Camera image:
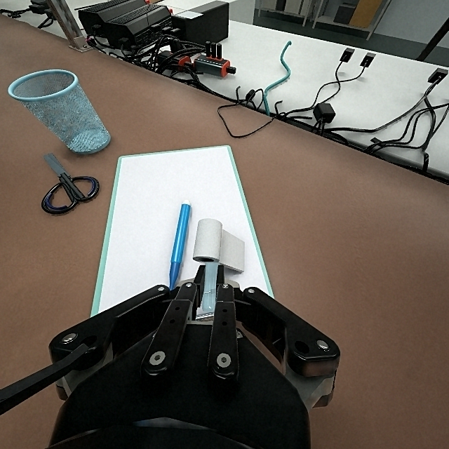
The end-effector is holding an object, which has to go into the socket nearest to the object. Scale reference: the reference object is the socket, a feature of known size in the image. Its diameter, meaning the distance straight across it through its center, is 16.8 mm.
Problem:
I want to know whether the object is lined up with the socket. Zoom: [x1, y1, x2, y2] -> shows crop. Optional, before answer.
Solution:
[180, 230, 280, 330]
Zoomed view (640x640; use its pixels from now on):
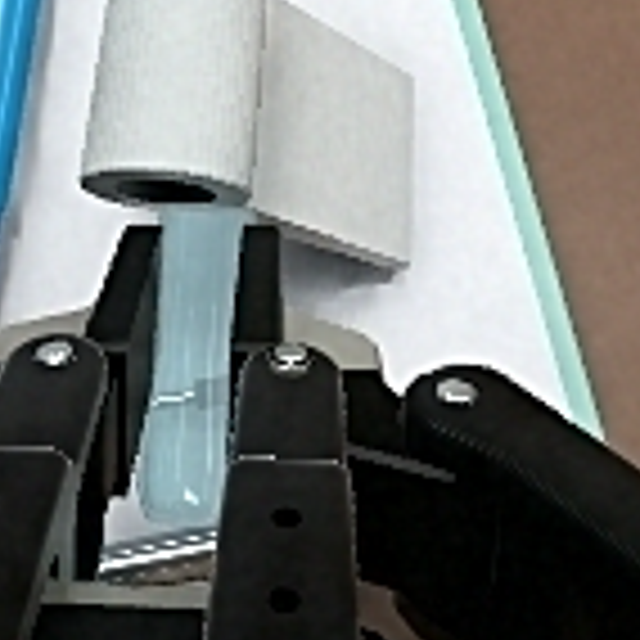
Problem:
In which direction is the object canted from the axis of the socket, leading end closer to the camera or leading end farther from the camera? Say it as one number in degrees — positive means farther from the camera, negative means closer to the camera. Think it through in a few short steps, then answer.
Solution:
If it were straight, the object would be seen about 77° from end-on
It's seen about 85° from end-on
Its rear end leans 85 - 77 = 8° farther from the camera, so its leading end points closer to the camera
Answer: -8
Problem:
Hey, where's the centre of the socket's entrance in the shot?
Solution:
(165, 192)
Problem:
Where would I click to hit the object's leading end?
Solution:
(208, 208)
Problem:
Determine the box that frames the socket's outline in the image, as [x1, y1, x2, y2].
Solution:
[113, 178, 216, 205]
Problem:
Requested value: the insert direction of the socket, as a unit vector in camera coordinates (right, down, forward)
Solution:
[0.06, -0.89, 0.45]
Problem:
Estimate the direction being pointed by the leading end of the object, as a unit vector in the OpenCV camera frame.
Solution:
[0.05, -0.95, 0.32]
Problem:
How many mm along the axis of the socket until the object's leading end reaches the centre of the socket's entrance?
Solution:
2.0 mm
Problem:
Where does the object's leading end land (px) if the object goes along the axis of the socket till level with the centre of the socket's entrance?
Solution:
(209, 196)
